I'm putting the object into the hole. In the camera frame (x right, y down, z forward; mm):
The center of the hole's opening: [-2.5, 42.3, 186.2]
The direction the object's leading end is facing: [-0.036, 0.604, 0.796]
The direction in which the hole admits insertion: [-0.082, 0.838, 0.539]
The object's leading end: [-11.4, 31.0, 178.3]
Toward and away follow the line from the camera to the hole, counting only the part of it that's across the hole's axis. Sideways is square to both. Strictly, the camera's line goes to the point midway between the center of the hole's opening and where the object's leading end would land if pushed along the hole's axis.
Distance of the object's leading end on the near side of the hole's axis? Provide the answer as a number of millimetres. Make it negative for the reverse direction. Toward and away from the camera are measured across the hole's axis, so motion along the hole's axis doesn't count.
0.9

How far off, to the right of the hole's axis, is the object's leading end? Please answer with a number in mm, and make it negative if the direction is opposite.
-10.1

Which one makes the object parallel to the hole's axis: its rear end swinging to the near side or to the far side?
Far side

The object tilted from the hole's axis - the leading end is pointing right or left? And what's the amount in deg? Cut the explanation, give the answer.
2° right
